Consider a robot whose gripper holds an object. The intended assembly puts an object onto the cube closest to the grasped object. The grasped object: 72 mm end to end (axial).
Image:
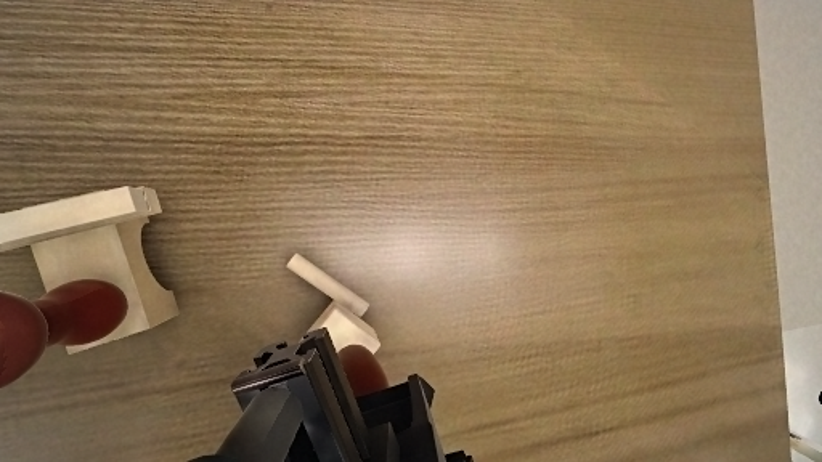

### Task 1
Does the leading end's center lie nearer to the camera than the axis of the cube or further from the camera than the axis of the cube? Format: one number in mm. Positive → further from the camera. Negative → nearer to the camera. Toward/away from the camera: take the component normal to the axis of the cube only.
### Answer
-1
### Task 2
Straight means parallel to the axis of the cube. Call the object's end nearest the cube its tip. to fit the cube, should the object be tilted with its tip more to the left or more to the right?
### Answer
right
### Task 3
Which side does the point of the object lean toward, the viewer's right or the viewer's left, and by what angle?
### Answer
The viewer's left, 7°
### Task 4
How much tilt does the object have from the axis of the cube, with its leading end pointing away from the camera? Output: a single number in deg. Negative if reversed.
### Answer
-5
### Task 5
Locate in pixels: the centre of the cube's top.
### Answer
(337, 353)
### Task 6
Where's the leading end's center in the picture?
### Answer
(352, 363)
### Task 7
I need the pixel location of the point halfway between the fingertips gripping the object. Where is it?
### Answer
(402, 434)
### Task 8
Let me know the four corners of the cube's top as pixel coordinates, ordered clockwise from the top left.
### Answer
(334, 308), (381, 344), (341, 397), (291, 361)
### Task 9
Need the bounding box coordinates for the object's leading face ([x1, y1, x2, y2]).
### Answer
[330, 343, 372, 384]
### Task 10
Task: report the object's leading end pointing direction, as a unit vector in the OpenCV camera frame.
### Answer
[-0.35, -0.05, 0.93]
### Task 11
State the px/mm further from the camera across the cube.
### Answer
2.1
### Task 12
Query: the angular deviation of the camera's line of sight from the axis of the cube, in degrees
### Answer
18
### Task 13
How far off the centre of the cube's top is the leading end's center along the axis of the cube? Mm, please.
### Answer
19 mm
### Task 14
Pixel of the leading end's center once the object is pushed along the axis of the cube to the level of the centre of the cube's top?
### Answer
(349, 349)
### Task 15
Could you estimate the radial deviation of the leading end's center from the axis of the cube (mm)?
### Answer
6
